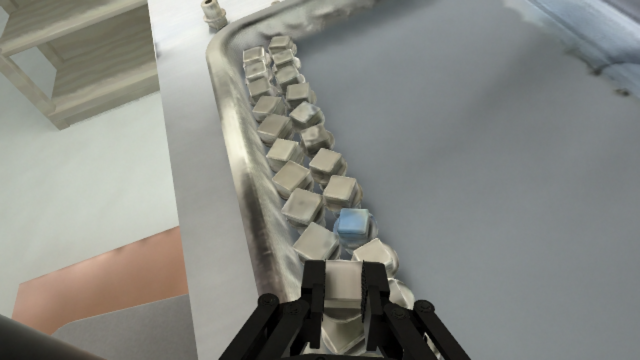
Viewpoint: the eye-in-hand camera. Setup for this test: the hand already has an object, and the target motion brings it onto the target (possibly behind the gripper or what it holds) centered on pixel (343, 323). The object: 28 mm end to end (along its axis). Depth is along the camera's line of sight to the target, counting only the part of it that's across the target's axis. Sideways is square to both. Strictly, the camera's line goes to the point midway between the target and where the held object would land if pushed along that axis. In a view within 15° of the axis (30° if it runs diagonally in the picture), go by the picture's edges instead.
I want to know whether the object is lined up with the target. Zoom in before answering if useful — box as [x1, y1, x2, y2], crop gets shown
[270, 220, 410, 360]
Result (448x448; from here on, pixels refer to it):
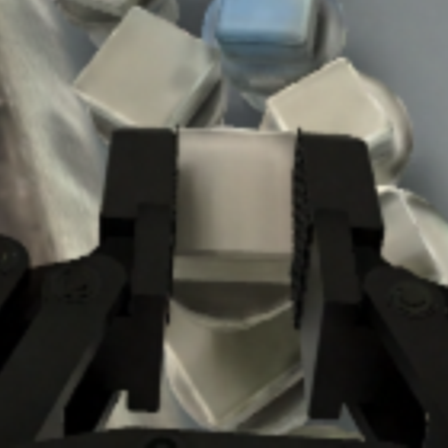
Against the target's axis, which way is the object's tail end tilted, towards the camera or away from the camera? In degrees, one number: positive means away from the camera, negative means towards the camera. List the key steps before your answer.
Leading end at (223, 266)
20 mm back along its center line: (230, 214)
If it were straight, that would be at (196, 211)
The difference has a component of 16.3 px towards the camera
At about 6.91 px/mm, that's 16.3 / 6.91 = 2.4 mm
Its tail end leans asin(2.4 / 20) = 7° that way, so its leading end points away from the camera
Answer: -7
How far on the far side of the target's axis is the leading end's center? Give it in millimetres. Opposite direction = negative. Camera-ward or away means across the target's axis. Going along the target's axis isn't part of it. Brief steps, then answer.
Leading end at (223, 266), target at (234, 330)
Gap along the axis ≈ 15.1 mm
Pushed straight on, it lands at (240, 302)
Its miss has a component of 21.5 px away from the camera
Scale that way ≈ 6.34 px/mm
Offset = 21.5 / 6.34 = 3.4 mm
Answer: +3.4
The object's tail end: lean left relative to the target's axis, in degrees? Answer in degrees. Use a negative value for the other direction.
-11
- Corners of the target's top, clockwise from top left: (142, 314), (252, 237), (330, 345), (215, 430)
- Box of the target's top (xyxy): [142, 237, 330, 430]
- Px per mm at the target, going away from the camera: 6.4
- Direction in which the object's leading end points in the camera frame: [-0.01, 0.60, 0.80]
